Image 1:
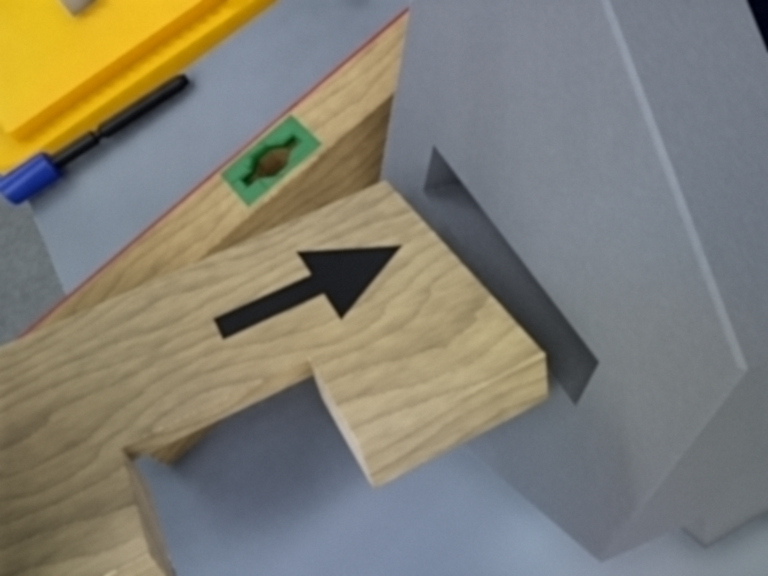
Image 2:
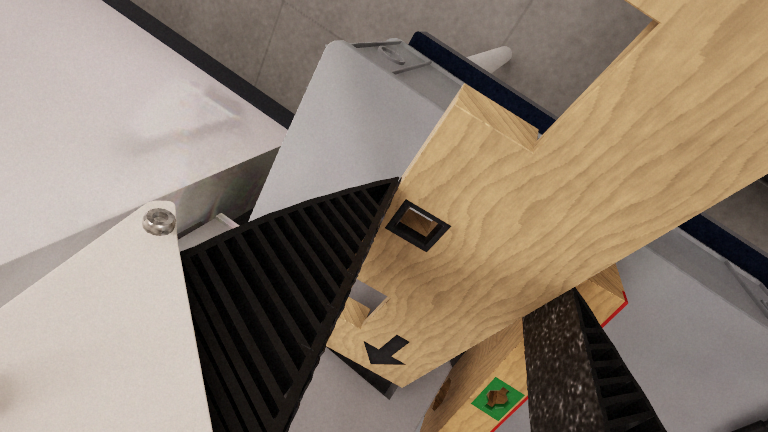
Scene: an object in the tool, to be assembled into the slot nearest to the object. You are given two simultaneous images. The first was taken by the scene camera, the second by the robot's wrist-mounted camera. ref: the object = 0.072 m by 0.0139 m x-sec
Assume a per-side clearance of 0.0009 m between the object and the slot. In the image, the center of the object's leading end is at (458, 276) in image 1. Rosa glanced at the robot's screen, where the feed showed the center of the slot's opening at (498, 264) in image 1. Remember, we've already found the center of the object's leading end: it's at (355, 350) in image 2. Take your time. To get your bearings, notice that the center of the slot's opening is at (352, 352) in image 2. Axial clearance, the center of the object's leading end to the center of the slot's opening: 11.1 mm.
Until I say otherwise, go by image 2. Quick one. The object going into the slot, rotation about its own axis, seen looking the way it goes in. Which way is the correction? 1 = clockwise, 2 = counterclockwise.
1
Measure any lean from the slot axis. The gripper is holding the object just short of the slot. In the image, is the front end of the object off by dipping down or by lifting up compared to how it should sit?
down
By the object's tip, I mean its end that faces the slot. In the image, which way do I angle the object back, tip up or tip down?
Tip up
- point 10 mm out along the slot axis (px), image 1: (461, 273)
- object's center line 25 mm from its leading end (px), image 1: (360, 322)
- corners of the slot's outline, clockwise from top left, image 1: (433, 144), (599, 362), (575, 406), (423, 191)
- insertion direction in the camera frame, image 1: [0.90, -0.22, 0.38]
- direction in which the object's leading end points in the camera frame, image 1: [0.89, -0.41, 0.21]
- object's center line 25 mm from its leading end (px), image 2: (370, 336)
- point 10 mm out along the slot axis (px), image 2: (355, 351)
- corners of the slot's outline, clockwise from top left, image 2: (316, 306), (403, 378), (389, 400), (300, 325)
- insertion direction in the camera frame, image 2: [-0.28, 0.38, 0.88]
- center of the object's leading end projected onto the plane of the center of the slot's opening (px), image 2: (352, 351)
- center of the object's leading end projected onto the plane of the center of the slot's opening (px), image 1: (499, 266)
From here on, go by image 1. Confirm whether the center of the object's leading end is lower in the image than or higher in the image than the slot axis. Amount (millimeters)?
0.5 mm lower
